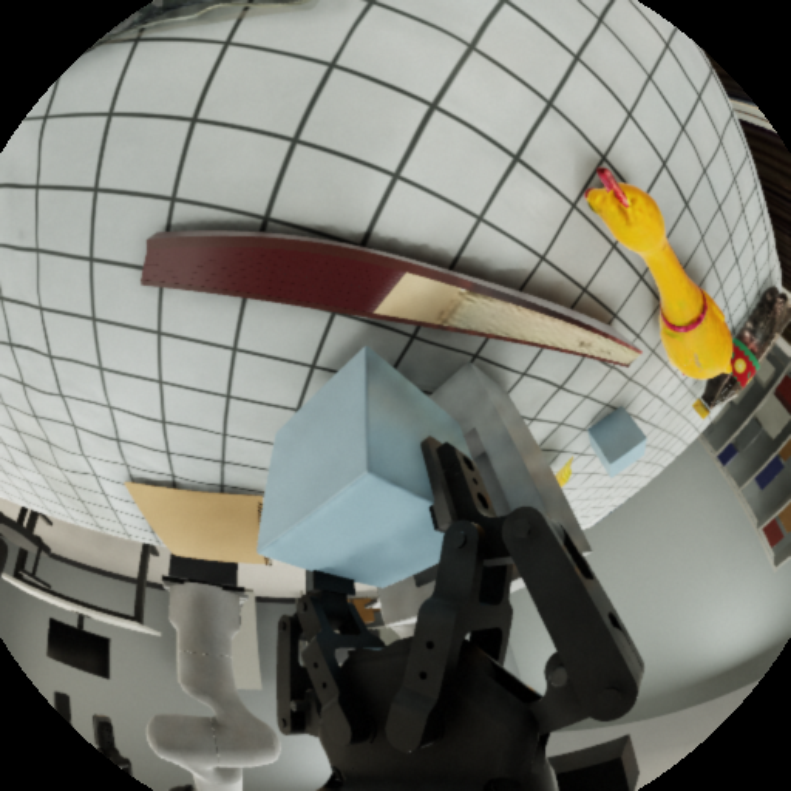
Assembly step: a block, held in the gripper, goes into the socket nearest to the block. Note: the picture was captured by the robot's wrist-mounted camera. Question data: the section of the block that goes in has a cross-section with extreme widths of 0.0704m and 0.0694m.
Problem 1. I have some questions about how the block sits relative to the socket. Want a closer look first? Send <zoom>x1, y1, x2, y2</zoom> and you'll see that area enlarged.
<zoom>230, 300, 620, 690</zoom>
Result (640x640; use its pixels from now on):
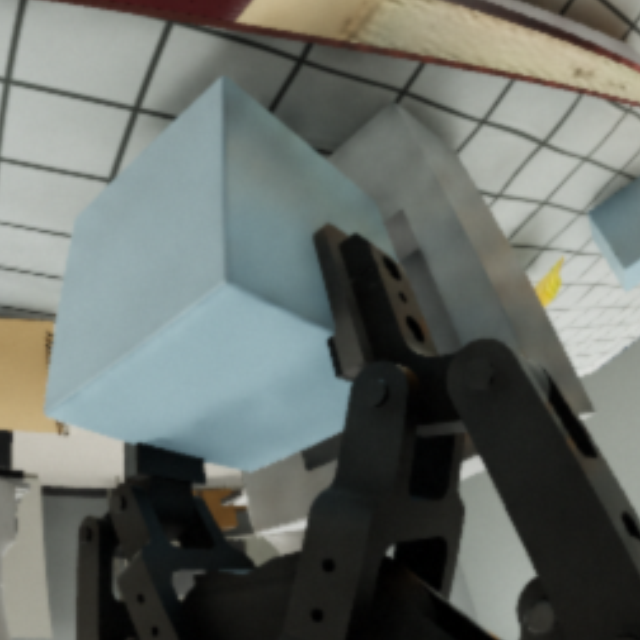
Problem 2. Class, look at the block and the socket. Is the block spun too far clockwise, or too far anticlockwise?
anticlockwise
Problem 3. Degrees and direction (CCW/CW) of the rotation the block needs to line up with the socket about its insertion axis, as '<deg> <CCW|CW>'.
2 CW
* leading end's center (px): [317, 337]
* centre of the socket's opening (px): [356, 344]
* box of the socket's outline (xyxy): [268, 207, 481, 472]
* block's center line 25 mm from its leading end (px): [260, 310]
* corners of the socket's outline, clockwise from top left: [268, 307], [402, 207], [481, 389], [306, 472]
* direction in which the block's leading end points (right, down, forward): [0.69, 0.52, 0.50]
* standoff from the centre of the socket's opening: 19.6 mm
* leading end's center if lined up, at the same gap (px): [317, 335]
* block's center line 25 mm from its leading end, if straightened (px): [258, 323]
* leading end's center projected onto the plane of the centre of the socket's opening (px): [355, 346]
